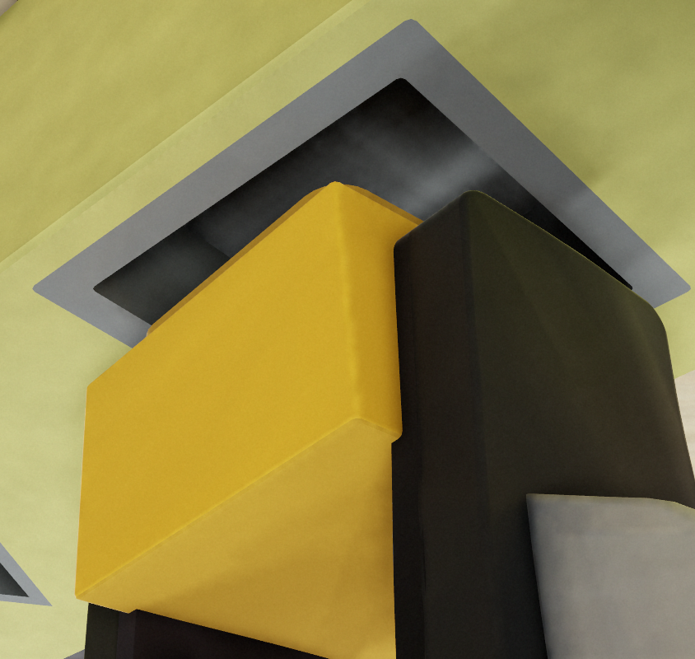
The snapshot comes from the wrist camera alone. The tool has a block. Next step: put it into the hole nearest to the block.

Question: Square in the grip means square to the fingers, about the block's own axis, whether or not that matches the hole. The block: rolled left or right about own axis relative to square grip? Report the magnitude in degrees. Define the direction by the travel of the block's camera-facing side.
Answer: 0 degrees

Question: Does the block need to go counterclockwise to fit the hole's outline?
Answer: No

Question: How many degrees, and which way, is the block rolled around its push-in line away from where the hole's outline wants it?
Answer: 9° counterclockwise.

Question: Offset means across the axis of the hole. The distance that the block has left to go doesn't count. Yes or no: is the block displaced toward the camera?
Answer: No

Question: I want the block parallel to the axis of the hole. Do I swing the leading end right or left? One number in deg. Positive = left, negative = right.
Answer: 0

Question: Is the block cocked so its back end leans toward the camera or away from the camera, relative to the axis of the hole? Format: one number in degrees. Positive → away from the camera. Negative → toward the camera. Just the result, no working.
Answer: 2

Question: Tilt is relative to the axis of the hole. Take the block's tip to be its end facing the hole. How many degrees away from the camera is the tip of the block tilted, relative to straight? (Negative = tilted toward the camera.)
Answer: -2°
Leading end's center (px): (347, 318)
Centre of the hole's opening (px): (365, 288)
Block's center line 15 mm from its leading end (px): (361, 472)
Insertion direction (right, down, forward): [-0.03, -0.79, 0.62]
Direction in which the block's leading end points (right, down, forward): [-0.03, -0.81, 0.59]
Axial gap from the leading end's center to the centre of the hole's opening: 1.2 mm
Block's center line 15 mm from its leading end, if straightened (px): (362, 469)
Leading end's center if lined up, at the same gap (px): (366, 300)
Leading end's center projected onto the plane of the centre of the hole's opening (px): (346, 307)
